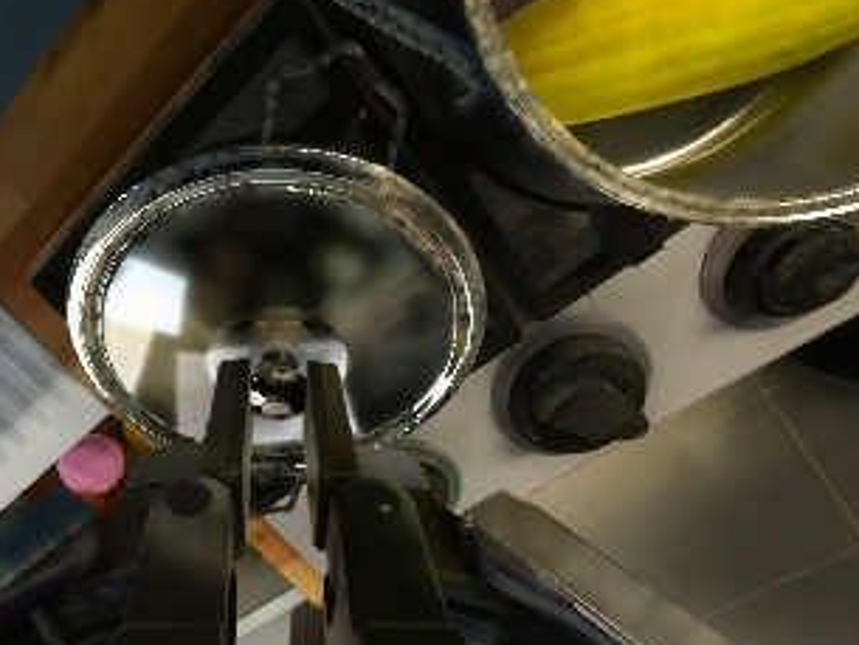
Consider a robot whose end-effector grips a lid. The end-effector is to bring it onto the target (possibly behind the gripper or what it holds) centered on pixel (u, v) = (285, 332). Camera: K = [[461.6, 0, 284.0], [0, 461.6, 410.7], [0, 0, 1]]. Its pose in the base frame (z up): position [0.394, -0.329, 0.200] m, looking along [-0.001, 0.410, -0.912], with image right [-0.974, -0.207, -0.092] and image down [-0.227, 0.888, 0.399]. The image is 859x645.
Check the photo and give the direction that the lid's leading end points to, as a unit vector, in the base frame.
[0.18, -0.42, -0.89]
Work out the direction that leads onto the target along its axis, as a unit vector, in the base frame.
[0.00, 0.00, -1.00]
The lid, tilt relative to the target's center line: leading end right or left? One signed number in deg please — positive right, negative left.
-5
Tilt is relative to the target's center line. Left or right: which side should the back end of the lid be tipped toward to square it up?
Left
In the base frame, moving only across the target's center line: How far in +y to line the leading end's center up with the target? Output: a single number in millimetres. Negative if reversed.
0.2
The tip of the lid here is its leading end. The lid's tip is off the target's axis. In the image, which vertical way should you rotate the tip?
Down
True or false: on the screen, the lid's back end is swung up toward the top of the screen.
False
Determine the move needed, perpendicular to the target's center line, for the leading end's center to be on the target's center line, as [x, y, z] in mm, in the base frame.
[-0.2, 0.2, 0.0]
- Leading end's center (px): [276, 353]
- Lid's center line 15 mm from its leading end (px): [276, 397]
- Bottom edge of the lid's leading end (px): [277, 455]
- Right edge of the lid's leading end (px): [456, 347]
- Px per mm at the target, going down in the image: 3.3
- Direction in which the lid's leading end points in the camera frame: [-0.01, -0.77, 0.64]
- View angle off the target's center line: 15°
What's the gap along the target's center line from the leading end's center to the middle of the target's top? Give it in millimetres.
Can't tell exactly when looking along the axis: probably 19 to 34 mm. A side view would help.
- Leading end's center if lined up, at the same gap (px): [277, 354]
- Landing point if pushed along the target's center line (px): [284, 331]
